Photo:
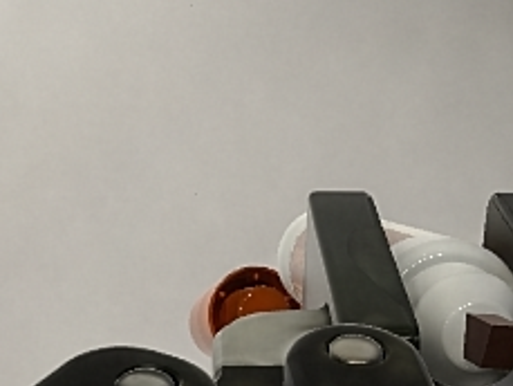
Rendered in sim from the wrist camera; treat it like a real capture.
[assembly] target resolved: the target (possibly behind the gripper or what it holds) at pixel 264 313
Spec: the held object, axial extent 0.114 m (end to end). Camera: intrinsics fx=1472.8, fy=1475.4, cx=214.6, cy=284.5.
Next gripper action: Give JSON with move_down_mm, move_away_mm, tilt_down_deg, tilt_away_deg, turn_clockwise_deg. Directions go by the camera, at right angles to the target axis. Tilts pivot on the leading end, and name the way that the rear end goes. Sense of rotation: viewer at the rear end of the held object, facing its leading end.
{"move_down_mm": 5.7, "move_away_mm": -7.9, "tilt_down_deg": -7, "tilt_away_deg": 12, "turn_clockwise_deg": 0}

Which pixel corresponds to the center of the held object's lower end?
[328, 259]

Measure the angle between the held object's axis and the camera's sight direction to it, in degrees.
9

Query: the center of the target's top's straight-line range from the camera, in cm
26.3 cm

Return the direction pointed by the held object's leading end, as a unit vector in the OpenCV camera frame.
[-0.06, -0.09, 0.99]

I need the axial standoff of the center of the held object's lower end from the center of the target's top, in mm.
19

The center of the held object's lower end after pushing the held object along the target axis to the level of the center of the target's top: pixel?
[296, 270]

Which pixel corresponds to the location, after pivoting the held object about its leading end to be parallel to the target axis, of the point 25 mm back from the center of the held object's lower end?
[380, 241]
